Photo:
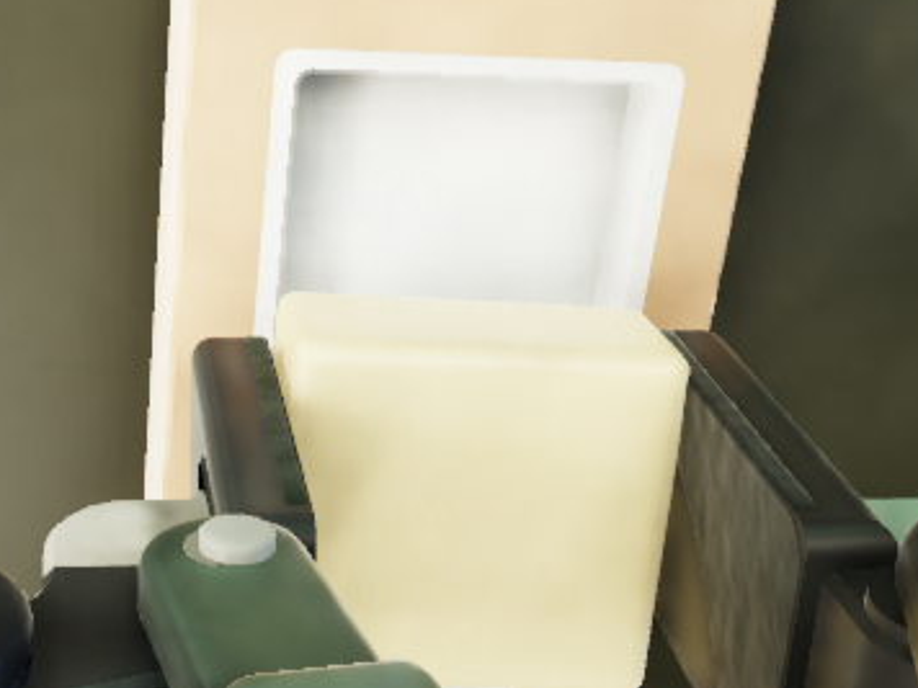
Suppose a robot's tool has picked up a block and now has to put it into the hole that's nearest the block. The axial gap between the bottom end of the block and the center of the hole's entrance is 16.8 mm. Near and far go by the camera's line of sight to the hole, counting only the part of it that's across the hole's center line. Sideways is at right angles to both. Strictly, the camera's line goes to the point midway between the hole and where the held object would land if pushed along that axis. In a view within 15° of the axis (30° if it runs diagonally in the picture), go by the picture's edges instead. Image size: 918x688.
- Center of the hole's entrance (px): [460, 237]
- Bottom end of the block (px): [443, 459]
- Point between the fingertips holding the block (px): [446, 446]
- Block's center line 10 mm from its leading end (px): [463, 500]
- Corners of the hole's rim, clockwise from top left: [295, 67], [664, 82], [608, 392], [268, 383]
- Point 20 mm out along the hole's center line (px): [502, 330]
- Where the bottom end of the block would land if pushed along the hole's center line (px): [414, 373]
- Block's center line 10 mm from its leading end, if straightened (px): [463, 517]
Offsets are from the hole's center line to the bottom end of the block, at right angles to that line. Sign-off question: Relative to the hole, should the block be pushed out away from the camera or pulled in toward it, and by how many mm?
In toward the camera, 12 mm
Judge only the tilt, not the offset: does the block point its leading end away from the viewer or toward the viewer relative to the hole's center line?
Away
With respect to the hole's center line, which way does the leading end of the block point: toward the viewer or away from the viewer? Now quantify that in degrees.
9 deg away
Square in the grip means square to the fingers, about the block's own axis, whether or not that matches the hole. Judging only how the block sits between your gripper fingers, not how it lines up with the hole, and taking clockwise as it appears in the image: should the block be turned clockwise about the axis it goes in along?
No
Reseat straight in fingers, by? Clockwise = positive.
-2°
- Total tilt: 9 deg
